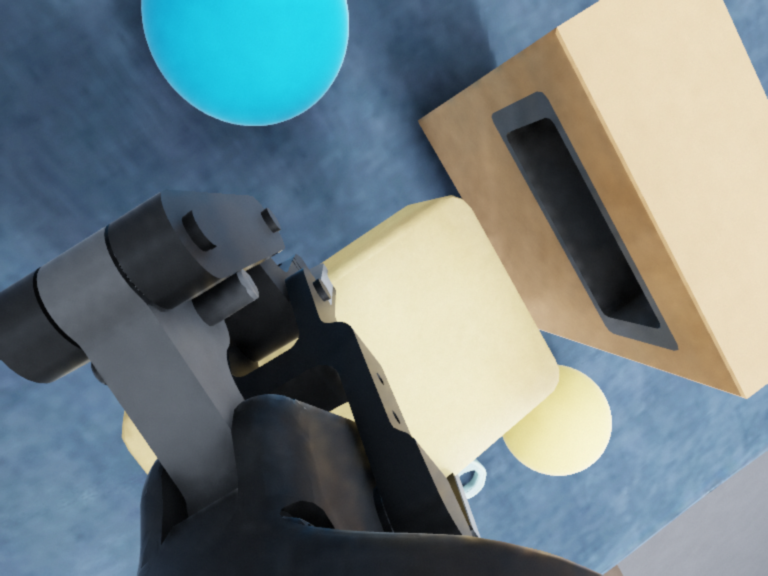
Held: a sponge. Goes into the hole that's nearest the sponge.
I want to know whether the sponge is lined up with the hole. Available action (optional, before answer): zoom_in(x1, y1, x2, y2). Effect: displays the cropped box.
zoom_in(348, 50, 768, 470)
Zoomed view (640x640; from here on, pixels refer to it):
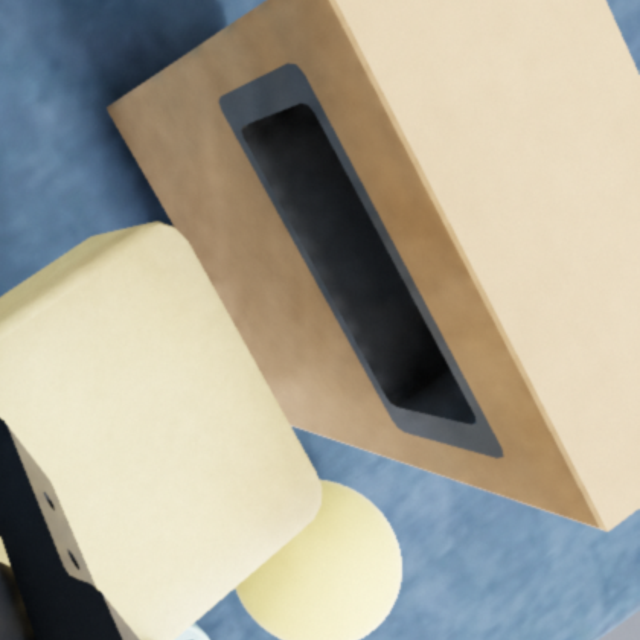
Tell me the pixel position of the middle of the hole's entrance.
(354, 270)
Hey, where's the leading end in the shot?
(222, 358)
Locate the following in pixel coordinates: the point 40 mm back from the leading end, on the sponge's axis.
(73, 471)
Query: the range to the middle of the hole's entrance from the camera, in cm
20.8 cm
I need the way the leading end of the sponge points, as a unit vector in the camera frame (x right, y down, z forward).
[0.78, -0.56, 0.28]
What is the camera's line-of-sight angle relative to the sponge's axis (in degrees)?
65 degrees
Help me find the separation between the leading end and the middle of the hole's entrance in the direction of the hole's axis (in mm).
34 mm
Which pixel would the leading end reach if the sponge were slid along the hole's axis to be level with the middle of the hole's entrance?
(349, 272)
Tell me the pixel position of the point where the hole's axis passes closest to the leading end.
(225, 358)
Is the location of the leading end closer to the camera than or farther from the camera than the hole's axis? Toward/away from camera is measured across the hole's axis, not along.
farther
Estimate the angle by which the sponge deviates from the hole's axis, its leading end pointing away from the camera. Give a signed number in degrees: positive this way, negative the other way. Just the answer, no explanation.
9
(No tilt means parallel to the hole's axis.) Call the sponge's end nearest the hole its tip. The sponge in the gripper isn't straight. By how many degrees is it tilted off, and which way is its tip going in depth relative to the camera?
9°, tip away from the camera
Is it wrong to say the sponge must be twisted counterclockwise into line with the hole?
No
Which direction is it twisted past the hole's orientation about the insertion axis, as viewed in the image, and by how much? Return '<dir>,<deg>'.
clockwise,2
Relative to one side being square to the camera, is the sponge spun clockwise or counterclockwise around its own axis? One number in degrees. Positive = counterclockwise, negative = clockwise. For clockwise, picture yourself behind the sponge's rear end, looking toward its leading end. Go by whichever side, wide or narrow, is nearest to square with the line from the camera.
-20
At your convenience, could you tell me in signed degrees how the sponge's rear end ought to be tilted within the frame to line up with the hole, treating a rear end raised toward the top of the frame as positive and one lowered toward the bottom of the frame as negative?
+3°
